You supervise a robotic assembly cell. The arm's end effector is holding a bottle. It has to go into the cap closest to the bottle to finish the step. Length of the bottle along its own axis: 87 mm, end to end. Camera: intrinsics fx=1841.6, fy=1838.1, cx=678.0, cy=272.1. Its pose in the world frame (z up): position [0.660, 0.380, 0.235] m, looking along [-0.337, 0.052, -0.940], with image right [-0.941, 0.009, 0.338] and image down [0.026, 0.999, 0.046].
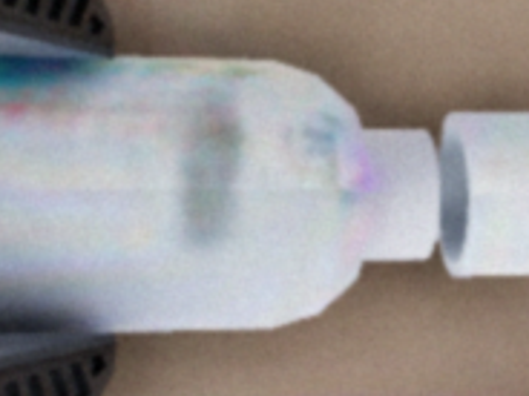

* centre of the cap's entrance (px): [452, 194]
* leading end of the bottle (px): [423, 194]
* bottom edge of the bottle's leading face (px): [424, 259]
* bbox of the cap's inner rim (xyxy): [437, 125, 468, 263]
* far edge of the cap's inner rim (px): [437, 195]
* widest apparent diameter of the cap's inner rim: 138 px
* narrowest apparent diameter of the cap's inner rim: 31 px
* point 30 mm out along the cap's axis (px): [197, 197]
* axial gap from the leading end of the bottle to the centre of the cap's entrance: 3.9 mm
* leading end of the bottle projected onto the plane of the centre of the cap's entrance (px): [455, 194]

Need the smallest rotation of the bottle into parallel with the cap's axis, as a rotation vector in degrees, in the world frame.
[0, 2, 1]

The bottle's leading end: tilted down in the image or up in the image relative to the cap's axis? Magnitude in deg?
down, 1°

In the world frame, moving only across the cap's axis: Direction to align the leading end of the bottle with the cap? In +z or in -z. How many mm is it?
-z, 1.6 mm

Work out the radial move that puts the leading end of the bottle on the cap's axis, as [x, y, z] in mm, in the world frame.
[0.0, 0.1, -1.6]
